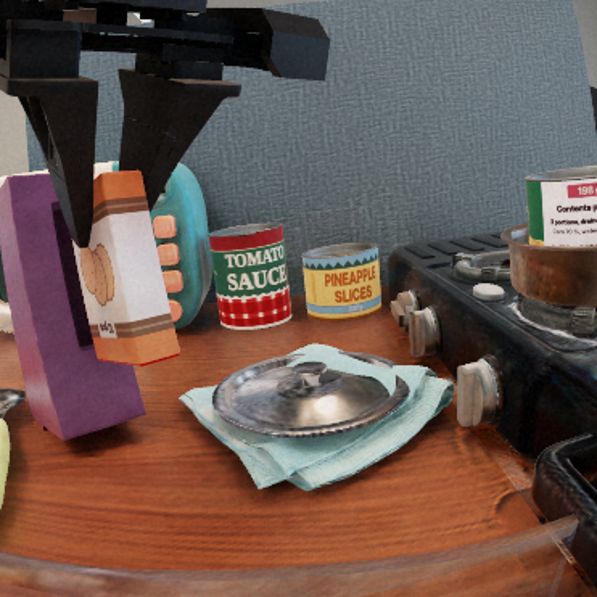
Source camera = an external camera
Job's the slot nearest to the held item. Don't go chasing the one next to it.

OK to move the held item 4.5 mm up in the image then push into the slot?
Yes. It's already straight, so go ahead.
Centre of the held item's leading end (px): (97, 279)
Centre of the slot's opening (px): (81, 273)
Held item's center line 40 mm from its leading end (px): (130, 268)
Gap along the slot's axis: 19.1 mm
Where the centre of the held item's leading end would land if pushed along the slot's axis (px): (84, 282)
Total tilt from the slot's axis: 1°
